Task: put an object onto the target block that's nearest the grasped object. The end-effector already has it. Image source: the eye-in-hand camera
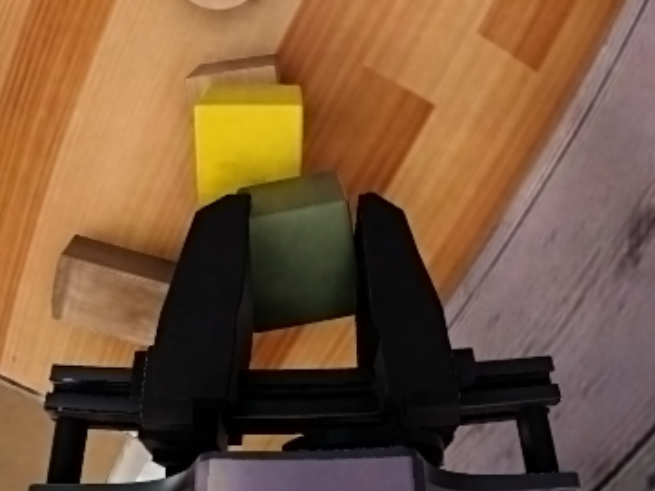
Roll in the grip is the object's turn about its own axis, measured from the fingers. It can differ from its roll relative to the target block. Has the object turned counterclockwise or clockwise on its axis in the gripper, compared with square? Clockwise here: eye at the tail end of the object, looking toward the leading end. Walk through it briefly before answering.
Across its leading end, its midline runs from (246, 237) to (346, 219)
Square in the fingers, that would run from (245, 229) to (347, 227)
So it's rolled about 10° counterclockwise
Answer: Counterclockwise
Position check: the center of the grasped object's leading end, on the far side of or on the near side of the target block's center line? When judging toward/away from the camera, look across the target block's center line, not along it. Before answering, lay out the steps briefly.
Leading end at (296, 228), target block at (248, 157)
Gap along the axis ≈ 3.6 mm
Pushed straight on, it lands at (296, 222)
Its miss has a component of 62.1 px to the far side
Scale that way ≈ 3.57 px/mm
Offset = 62.1 / 3.57 = 17.4 mm
Answer: Far side
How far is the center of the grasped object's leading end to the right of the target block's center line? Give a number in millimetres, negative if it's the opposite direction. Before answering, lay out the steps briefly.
Leading end at (296, 228), target block at (248, 157)
Gap along the axis ≈ 3.6 mm
Pushed straight on, it lands at (296, 222)
Its miss has a component of 51.5 px right
Scale that way ≈ 3.82 px/mm
Offset = 51.5 / 3.82 = 13.5 mm
Answer: 13.5
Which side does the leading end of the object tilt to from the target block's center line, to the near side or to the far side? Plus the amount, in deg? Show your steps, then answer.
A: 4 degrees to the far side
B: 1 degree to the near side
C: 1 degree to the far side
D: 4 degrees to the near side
Leading end at (296, 228)
20 mm back along its center line: (297, 258)
If it were straight, that would be at (297, 263)
The difference has a component of 5.4 px to the near side
At about 3.85 px/mm, that's 5.4 / 3.85 = 1.4 mm
Its tail end leans asin(1.4 / 20) = 4° that way, so its leading end points to the far side
Answer: A
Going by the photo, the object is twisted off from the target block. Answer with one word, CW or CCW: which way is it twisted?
CCW
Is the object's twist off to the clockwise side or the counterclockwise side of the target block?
counterclockwise
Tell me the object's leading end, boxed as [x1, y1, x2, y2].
[235, 167, 354, 284]
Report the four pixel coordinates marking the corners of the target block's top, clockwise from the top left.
(192, 104), (303, 104), (302, 208), (197, 208)
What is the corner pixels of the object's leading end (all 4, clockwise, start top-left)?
(235, 186), (337, 167), (354, 267), (257, 284)
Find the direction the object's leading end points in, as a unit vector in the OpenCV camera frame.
[-0.01, -0.33, 0.94]
